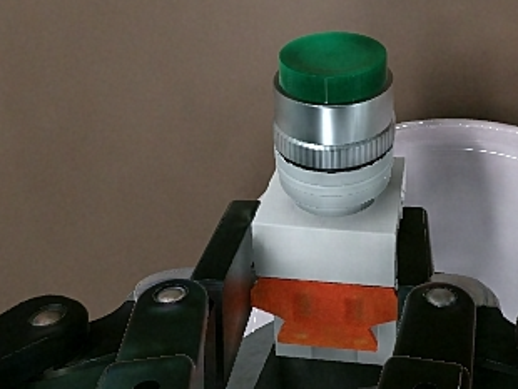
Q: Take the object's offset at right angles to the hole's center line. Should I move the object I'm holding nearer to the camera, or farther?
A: I should move it farther.
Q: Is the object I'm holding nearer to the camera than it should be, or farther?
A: It's nearer than it should be.
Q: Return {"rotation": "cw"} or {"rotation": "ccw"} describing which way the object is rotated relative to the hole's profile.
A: {"rotation": "cw"}
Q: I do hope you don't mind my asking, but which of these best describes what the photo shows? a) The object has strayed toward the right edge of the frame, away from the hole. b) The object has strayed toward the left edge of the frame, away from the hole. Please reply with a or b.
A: a
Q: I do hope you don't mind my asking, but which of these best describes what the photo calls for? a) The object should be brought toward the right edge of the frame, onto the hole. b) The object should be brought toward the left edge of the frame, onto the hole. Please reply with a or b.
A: b
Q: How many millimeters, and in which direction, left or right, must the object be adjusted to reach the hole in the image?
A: 4.5 mm, left
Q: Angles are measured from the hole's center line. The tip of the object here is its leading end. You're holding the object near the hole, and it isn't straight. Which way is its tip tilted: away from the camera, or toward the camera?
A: away
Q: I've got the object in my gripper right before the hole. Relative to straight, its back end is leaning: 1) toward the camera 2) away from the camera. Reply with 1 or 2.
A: 1
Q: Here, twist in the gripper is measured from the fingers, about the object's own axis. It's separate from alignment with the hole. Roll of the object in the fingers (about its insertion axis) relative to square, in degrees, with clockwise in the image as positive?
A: 6°
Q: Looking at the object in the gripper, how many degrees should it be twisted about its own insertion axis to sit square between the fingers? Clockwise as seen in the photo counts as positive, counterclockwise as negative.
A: -6°
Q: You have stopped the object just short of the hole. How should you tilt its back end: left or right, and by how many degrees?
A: Left, 6°
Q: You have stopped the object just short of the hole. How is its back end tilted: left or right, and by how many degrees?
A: Right, 6°
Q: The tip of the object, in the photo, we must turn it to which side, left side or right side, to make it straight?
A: right
